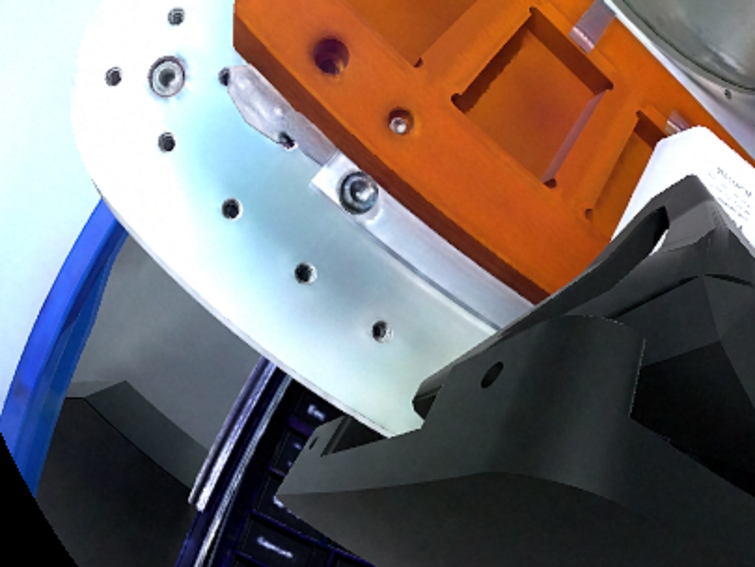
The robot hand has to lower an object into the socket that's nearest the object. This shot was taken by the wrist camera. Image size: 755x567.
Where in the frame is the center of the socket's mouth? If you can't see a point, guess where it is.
[654, 194]

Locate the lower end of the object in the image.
[667, 233]

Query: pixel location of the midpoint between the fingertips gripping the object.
[716, 235]

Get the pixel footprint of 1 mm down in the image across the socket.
3.0

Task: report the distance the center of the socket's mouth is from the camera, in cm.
17.1 cm

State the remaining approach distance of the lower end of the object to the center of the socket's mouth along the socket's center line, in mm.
11.3 mm

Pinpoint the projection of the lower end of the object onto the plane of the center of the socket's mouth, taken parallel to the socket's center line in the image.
[642, 239]

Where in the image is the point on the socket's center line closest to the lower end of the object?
[678, 185]

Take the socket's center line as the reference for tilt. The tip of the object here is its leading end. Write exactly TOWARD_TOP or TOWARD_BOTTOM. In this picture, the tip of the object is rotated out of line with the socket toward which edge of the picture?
TOWARD_TOP

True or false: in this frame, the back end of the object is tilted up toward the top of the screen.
False

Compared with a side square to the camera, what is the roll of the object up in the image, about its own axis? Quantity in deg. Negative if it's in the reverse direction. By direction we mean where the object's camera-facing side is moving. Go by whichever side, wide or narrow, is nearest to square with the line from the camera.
35.2

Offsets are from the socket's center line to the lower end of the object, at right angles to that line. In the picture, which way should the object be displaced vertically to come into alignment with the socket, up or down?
Up

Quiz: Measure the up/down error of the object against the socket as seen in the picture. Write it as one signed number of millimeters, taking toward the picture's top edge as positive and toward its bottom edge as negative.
-12.8 mm

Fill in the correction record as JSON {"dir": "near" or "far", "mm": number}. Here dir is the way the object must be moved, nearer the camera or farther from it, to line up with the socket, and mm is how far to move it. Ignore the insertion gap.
{"dir": "far", "mm": 11.0}

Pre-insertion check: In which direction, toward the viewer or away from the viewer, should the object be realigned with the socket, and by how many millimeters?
Away from the viewer, 11.0 mm

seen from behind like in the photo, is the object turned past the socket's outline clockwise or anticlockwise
anticlockwise

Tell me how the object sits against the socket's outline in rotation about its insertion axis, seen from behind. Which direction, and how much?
Counterclockwise, 4.3 degrees

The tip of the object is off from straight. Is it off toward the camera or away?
away

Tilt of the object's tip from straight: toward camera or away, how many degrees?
Away, 8.6°
